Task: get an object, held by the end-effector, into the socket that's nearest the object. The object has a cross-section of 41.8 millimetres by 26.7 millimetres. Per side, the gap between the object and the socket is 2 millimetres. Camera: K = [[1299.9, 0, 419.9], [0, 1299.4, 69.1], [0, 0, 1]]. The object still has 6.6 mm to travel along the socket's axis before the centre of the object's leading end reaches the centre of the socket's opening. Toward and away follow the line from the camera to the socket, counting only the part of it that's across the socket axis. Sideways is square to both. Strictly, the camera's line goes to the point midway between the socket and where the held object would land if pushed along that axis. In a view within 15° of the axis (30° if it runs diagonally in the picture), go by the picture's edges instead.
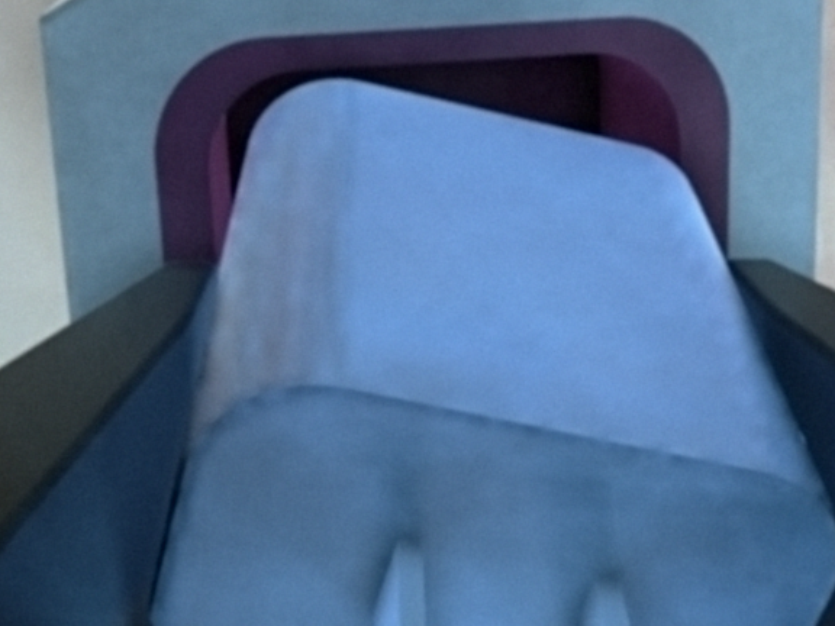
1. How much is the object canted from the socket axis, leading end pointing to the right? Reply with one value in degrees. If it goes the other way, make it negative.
8.4

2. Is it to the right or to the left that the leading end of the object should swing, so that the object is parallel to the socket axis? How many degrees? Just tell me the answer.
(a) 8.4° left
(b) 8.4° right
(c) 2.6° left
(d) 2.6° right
a

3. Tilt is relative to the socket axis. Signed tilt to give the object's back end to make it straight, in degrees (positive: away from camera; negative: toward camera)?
-9.1°

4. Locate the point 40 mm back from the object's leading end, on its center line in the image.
[492, 562]

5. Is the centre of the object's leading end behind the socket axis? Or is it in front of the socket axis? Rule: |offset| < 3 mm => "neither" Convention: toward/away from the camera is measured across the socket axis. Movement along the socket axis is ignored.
neither

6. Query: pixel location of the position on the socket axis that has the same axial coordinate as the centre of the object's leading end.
[460, 238]

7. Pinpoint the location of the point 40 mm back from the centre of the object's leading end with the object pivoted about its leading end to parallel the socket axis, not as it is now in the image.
[546, 454]

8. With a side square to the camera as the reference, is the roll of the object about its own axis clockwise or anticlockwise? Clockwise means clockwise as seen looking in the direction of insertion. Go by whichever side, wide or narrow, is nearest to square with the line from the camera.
Clockwise

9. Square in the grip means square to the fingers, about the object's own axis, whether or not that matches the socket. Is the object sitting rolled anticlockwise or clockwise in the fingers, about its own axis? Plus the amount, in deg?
Clockwise, 14.2°

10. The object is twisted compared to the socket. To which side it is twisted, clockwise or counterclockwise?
Clockwise

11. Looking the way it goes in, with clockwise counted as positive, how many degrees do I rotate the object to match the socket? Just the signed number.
-16.4

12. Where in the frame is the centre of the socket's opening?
[451, 215]

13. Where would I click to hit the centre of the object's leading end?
[459, 238]

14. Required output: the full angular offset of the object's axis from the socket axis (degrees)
12.4°
